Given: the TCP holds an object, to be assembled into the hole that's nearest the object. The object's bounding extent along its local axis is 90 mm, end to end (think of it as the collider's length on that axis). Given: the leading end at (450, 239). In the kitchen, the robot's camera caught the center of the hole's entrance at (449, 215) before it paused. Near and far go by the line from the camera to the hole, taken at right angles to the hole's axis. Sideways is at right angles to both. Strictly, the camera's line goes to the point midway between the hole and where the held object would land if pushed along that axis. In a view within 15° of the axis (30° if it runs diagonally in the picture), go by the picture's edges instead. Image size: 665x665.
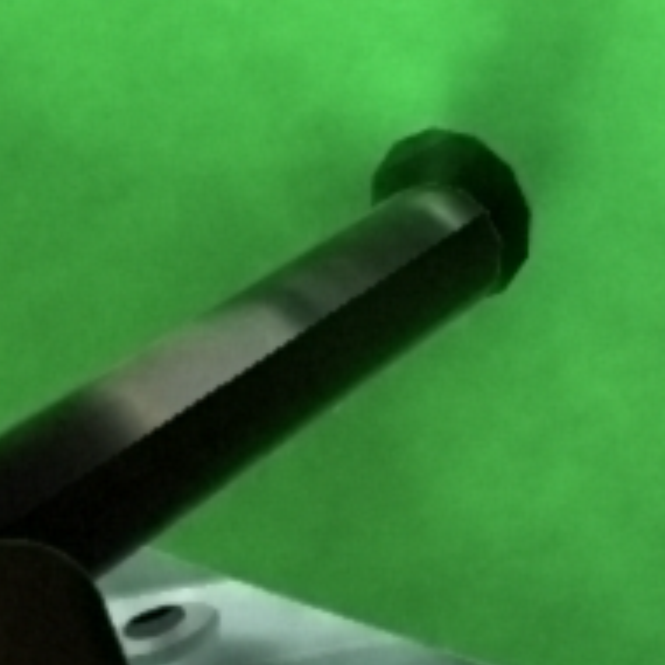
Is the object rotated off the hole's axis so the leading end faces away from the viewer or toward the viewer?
away
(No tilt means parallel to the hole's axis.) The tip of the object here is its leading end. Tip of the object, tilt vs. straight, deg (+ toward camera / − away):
-2°
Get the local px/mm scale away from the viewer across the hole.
11.3
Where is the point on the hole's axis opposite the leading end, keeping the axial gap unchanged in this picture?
(441, 220)
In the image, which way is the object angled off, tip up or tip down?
Tip up
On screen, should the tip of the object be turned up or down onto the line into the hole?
down
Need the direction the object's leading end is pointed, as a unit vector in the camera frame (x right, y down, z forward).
[0.50, -0.16, 0.85]
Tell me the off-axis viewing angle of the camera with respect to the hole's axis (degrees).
33 degrees
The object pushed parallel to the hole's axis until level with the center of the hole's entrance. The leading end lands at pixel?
(458, 235)
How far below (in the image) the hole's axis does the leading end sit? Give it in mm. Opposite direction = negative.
2
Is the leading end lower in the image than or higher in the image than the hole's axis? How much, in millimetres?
lower, 2 mm
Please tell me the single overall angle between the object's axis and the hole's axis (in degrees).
3 degrees
